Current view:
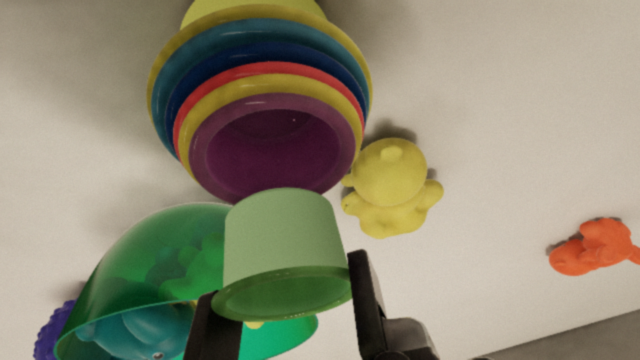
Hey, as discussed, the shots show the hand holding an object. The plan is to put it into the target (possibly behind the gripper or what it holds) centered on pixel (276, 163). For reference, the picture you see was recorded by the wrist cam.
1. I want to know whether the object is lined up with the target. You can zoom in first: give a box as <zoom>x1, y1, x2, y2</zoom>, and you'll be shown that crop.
<zoom>140, 20, 480, 360</zoom>
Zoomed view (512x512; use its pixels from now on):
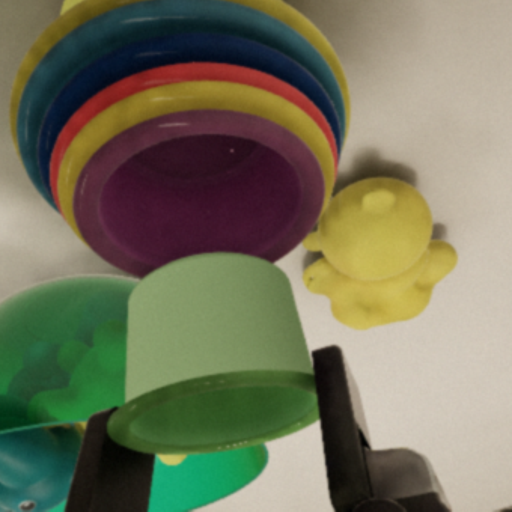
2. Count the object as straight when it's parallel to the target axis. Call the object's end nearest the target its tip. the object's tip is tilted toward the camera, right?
yes
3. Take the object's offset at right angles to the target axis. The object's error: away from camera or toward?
Away from the camera.
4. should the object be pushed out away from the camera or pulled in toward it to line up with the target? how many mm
pulled in toward the camera, 30.1 mm
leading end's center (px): (210, 291)
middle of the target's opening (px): (204, 216)
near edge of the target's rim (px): (195, 135)
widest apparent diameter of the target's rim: 211 px
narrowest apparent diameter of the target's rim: 139 px
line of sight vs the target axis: 49°
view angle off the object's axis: 60°
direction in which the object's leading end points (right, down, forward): [-0.16, -0.81, 0.56]
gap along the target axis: 1.6 mm
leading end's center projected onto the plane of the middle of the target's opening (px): (209, 287)
